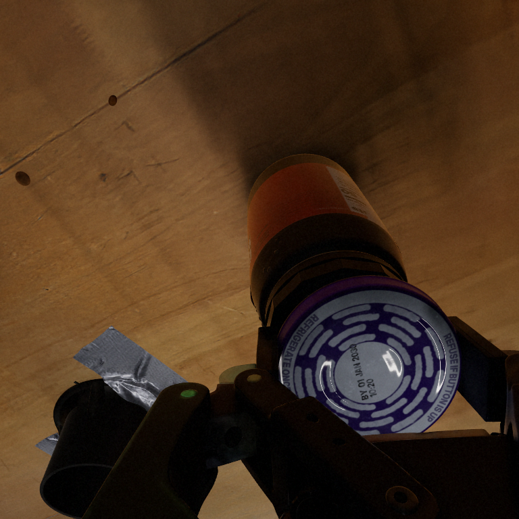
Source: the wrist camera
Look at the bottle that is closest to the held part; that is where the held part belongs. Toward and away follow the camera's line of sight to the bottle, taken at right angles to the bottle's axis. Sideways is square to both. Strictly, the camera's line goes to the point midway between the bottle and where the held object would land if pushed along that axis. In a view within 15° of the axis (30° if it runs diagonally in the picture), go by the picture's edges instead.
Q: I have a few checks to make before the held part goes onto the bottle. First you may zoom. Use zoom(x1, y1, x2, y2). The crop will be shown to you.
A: zoom(210, 170, 490, 450)
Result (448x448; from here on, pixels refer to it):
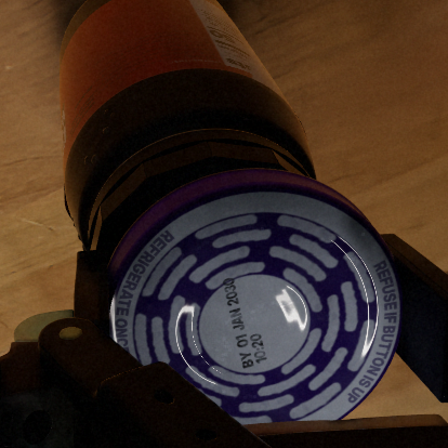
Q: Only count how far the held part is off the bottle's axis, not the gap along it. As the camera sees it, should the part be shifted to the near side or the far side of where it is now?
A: the near side
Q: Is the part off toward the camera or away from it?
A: away
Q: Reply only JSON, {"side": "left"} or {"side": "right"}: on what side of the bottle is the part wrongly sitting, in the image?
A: {"side": "right"}
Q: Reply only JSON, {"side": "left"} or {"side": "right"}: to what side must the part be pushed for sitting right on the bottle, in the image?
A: {"side": "left"}
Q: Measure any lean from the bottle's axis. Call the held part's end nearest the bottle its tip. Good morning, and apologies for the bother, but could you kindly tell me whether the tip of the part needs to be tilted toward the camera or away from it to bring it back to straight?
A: Toward
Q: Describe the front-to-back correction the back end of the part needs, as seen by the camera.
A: Leaning away from the camera
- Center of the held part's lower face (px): (244, 305)
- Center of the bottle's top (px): (213, 260)
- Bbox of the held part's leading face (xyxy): [99, 167, 390, 427]
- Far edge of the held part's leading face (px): (286, 419)
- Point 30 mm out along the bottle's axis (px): (245, 356)
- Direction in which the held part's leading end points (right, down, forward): [-0.01, -0.27, 0.96]
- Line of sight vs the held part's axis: 32.8°
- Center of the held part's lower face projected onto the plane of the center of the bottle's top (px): (230, 266)
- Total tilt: 14.7°
